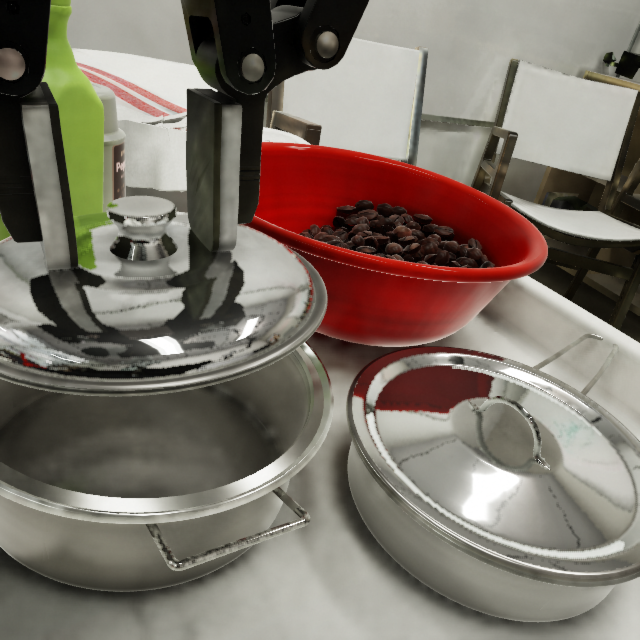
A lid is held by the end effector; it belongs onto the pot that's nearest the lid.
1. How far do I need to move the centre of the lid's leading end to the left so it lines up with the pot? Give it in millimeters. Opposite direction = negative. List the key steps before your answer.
Lower end at (146, 289), pot at (150, 369)
Gap along the axis ≈ 20.5 mm
Pushed straight on, it lands at (142, 353)
Its miss has a component of 9.6 px to the left
Scale that way ≈ 3.79 px/mm
Offset = 9.6 / 3.79 = 2.5 mm
So: -2.5
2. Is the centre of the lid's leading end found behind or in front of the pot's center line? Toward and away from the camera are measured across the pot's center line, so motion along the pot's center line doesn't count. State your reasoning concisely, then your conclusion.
Lower end at (146, 289), pot at (150, 369)
Gap along the axis ≈ 20.5 mm
Pushed straight on, it lands at (142, 353)
Its miss has a component of 15.4 px away from the viewer
Scale that way ≈ 2.12 px/mm
Offset = 15.4 / 2.12 = 7.3 mm
So: Behind
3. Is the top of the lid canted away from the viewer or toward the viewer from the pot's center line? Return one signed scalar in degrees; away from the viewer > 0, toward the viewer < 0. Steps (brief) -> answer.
If it were straight, the lid would be seen about 61° from end-on
It's seen about 63° from end-on
Its top leans 63 - 61 = 2° away from the viewer, so its lower end points toward the viewer
So: 2
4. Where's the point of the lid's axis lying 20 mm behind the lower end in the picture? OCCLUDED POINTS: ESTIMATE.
(142, 216)
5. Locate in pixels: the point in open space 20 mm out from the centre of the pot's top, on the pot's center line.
(155, 305)
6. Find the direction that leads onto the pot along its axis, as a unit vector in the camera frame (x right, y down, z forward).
[-0.21, 0.85, 0.48]
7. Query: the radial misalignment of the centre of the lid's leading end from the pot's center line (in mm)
7.7 mm
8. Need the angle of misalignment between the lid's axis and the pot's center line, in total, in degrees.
6°
